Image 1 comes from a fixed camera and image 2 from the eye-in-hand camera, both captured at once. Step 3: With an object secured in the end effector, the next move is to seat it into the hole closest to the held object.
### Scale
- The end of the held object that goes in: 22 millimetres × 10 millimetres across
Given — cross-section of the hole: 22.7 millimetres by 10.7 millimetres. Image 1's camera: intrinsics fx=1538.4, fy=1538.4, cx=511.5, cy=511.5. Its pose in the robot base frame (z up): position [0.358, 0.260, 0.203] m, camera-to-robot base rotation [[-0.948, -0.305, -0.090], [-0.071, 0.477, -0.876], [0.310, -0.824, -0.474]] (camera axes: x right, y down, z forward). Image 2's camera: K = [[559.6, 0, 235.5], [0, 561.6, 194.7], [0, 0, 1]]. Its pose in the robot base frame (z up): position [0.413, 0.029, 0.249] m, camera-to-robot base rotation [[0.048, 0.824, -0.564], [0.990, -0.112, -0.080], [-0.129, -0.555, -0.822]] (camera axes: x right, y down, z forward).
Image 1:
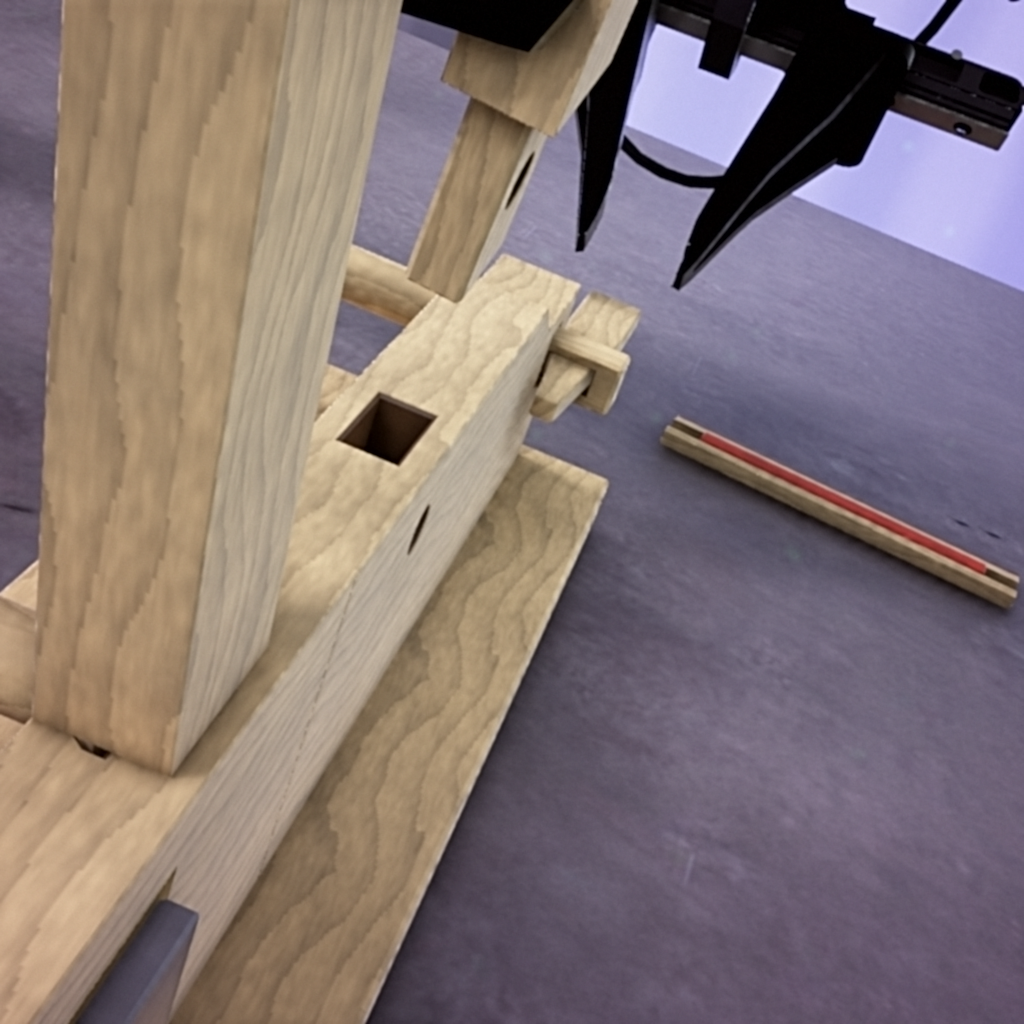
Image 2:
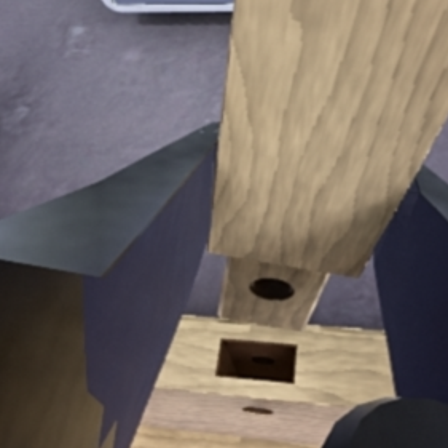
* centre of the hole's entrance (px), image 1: [388, 427]
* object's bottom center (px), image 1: [453, 262]
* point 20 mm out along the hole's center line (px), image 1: [420, 327]
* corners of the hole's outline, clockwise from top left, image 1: [380, 392], [436, 415], [398, 464], [337, 439]
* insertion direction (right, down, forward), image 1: [-0.31, 0.82, 0.47]
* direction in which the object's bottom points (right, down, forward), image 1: [-0.34, 0.68, 0.66]
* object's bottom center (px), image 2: [262, 308]
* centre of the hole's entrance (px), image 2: [256, 360]
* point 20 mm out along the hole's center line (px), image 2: [249, 337]
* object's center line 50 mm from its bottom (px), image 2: [299, 185]
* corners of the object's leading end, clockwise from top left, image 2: [222, 283], [306, 298], [303, 334], [216, 318]
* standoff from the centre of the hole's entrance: 34.7 mm
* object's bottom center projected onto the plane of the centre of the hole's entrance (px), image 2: [272, 352]
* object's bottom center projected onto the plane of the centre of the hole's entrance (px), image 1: [394, 442]
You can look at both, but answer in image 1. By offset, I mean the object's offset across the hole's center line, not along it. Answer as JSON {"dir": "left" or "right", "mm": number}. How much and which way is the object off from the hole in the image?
{"dir": "right", "mm": 1.8}
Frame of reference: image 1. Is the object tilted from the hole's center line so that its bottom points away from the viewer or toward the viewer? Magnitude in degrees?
away, 13°
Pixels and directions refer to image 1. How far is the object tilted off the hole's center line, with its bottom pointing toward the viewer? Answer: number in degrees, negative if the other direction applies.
-13
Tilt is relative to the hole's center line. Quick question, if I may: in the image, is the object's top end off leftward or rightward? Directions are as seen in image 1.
It is off 3° rightward.
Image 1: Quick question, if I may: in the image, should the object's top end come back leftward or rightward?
It should come back 3° leftward.
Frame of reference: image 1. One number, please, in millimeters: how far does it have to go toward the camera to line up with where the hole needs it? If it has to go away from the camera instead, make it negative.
-5.1 mm
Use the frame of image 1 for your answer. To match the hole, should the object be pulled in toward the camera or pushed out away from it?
Pushed out
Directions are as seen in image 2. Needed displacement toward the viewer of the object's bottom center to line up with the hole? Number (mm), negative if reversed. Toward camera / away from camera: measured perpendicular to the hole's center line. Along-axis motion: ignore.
0.8
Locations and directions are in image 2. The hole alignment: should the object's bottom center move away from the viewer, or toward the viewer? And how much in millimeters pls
toward, 0.8 mm
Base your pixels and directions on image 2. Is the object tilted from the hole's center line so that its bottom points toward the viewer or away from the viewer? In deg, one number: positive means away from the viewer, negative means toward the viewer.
-1
